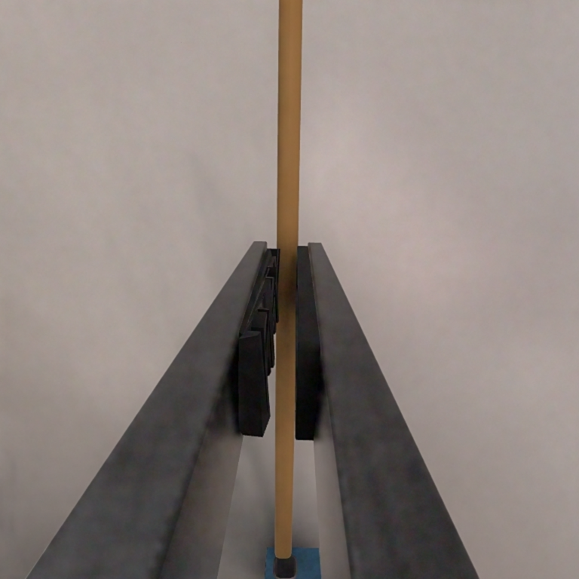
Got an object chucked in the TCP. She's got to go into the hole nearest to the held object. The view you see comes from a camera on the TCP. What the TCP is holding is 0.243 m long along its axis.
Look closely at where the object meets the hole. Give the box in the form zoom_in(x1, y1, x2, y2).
zoom_in(240, 459, 360, 579)
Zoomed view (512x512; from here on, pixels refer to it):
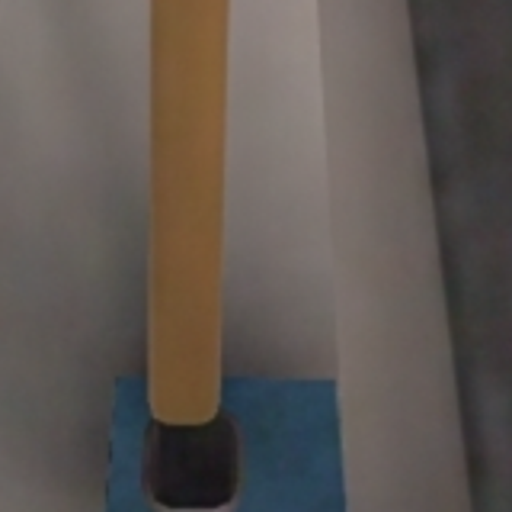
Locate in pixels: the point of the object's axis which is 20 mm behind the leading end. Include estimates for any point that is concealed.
(186, 242)
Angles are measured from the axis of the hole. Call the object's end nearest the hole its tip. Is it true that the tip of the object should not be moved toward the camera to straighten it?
No
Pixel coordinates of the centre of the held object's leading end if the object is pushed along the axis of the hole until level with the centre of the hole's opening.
(184, 454)
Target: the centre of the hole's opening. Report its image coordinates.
(193, 459)
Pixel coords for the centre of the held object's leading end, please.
(184, 389)
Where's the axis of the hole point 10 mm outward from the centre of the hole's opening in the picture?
(194, 372)
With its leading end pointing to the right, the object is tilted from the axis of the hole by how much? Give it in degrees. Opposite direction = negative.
0
